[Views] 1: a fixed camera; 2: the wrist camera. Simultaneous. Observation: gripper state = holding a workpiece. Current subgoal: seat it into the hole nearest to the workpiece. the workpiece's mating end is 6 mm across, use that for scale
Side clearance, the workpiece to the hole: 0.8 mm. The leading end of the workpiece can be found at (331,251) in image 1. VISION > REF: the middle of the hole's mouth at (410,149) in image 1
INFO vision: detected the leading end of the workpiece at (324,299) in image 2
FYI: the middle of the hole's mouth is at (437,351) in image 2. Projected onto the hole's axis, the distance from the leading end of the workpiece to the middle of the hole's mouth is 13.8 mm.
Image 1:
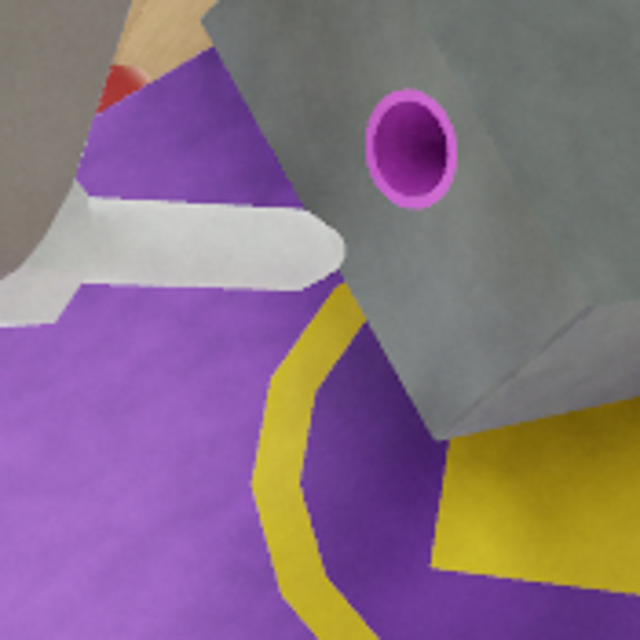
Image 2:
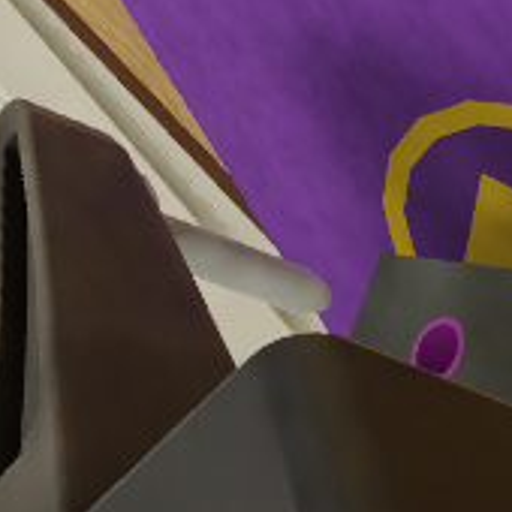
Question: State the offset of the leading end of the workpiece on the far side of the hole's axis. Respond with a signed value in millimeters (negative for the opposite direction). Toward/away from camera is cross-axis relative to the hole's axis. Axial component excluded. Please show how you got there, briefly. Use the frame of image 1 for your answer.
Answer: Image 1: leading end at (331,251), hole at (410,149)
Image 2: leading end at (324,299), hole at (437,351)
Let g be the gap along the axis, d the offset away from image 1's camera, and s the offset downward in image 1
s ≈ 6.8 mm
In image 1 it looks 7.0 mm out along the axis: 0.66 g + 0.75 d - 0.01 s = 7.0
In image 2 it looks 15.4 mm out along the axis: 0.79 g - 0.19 d + 0.59 s = 15.4
Solving: g = 13.8 mm, d = -2.7 mm
So: -2.7

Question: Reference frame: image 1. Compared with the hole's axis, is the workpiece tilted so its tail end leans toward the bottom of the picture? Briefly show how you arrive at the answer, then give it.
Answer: Leading end at (331,251)
20 mm back along its center line: (148,243)
If it were straight, that would be at (143,281)
The difference has a component of 37.7 px toward the top of the picture
At about 14.01 px/mm, that's 37.7 / 14.01 = 2.7 mm
Its tail end leans asin(2.7 / 20) = 8° that way, so its leading end points toward the bottom of the picture
So: no

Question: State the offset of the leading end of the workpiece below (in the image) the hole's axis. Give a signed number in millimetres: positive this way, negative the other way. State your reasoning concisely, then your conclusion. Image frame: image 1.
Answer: Leading end at (331,251), hole at (410,149)
Gap along the axis ≈ 13.8 mm
Pushed straight in, it lands at (449,231)
Its miss has a component of 87.4 px toward the bottom of the picture
Scale that way ≈ 12.83 px/mm
Offset = 87.4 / 12.83 = 6.8 mm
So: 6.8

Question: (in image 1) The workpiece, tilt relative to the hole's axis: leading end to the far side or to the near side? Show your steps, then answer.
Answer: If it were straight, the workpiece would be seen about 42° from end-on
It's seen about 40° from end-on
Its tail end leans 42 - 40 = 2° to the near side, so its leading end points to the far side
So: far side

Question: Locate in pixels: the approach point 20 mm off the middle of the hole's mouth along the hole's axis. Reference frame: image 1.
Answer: (235,173)

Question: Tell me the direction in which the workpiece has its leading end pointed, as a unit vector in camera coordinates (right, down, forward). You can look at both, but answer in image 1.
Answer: [0.66, 0.06, 0.75]

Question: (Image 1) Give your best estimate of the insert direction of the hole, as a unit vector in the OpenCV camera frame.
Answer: [0.68, -0.08, 0.73]

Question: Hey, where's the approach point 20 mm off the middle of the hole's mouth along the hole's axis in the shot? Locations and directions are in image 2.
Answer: (317,291)

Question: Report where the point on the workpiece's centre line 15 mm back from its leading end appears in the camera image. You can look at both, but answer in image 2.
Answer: (236,266)

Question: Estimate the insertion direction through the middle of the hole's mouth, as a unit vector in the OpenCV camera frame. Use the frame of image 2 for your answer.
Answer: [0.83, 0.44, 0.35]

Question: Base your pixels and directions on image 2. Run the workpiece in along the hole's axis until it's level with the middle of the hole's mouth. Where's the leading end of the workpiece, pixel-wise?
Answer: (403,339)
